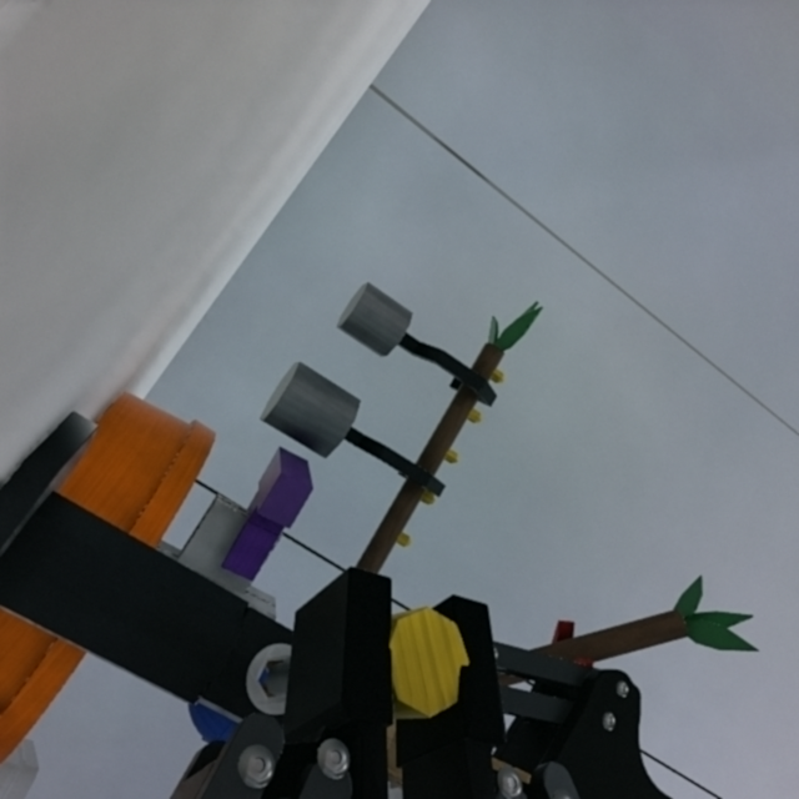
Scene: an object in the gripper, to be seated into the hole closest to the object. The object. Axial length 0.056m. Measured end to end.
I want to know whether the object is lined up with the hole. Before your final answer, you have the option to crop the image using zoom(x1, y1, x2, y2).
zoom(170, 590, 300, 720)
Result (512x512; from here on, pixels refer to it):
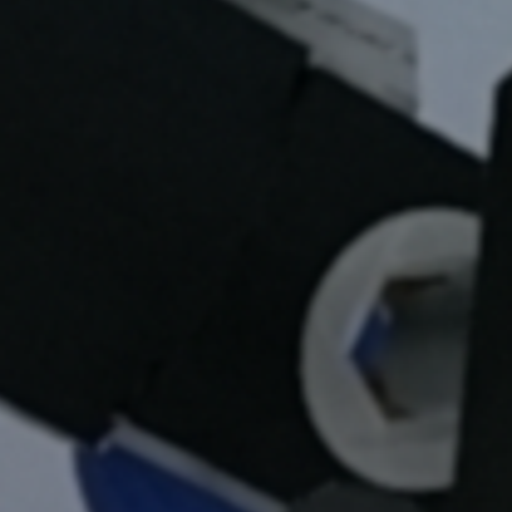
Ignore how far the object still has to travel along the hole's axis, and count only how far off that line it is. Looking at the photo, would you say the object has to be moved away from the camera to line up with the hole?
Yes
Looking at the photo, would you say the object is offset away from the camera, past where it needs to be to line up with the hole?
No
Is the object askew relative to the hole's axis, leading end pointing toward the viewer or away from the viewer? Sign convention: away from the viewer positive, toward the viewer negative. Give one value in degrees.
-3
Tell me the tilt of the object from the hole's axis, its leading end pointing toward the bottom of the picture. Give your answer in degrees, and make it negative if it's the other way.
5
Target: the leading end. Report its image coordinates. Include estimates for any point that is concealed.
[403, 356]
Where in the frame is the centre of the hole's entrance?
[429, 347]
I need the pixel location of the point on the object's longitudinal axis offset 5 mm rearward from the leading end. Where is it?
[443, 351]
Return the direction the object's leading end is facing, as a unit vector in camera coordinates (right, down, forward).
[-0.54, 0.36, 0.76]
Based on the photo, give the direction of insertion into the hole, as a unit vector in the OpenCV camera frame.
[-0.49, 0.29, 0.82]
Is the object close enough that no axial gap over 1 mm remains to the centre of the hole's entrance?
No
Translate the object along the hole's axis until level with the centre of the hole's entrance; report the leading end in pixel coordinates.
[372, 352]
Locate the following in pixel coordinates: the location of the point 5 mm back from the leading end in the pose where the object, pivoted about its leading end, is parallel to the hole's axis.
[436, 360]
